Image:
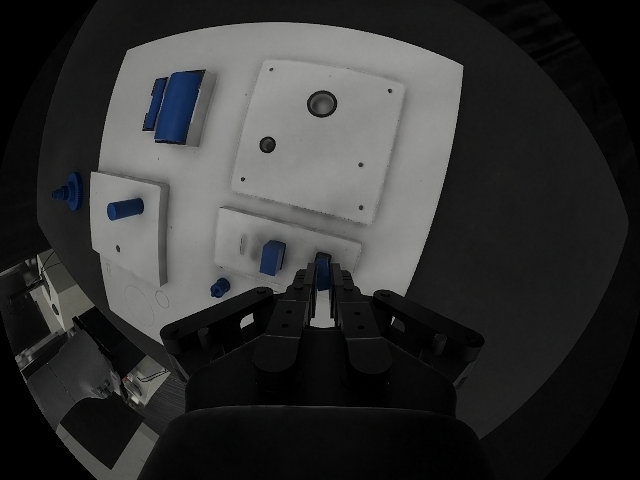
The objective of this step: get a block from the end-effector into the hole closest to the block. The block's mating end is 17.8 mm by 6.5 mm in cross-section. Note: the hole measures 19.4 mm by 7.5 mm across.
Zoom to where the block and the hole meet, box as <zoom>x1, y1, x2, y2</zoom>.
<zoom>250, 230, 350, 330</zoom>
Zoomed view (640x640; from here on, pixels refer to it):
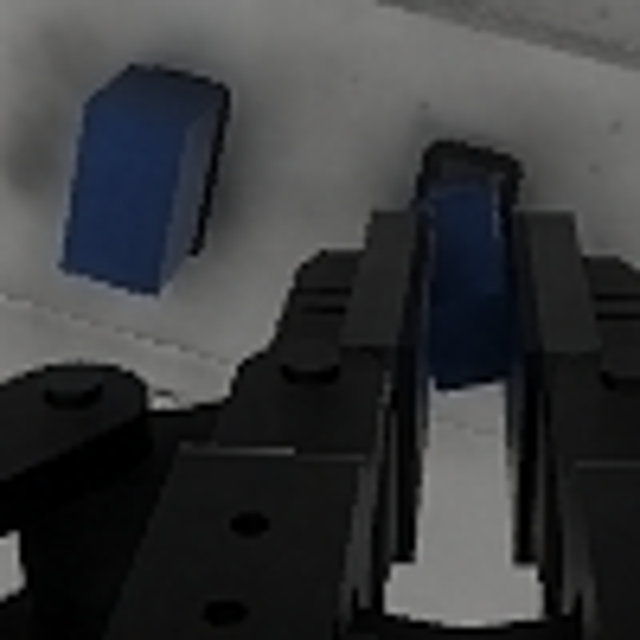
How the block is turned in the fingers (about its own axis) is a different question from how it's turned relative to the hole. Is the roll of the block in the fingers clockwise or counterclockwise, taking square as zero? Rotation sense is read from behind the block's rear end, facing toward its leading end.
counterclockwise
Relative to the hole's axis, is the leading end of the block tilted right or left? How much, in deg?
4 degrees left
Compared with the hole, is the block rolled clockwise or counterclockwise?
counterclockwise
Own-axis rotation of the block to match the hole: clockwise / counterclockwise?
clockwise
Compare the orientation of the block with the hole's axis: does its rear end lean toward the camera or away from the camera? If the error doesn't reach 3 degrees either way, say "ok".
ok
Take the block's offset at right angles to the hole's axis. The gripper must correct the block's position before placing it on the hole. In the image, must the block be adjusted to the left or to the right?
To the left
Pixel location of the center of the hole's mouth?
[453, 239]
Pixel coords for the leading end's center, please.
[472, 247]
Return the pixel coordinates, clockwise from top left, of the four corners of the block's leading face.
[427, 182], [482, 171], [515, 309], [462, 320]
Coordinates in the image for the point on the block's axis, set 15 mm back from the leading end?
[470, 298]
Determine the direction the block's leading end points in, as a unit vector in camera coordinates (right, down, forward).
[0.02, -0.25, 0.97]
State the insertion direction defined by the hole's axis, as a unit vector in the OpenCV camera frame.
[0.10, -0.25, 0.96]
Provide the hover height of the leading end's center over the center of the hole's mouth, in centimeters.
0.28
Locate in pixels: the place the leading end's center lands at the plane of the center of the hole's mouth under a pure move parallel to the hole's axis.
[474, 238]
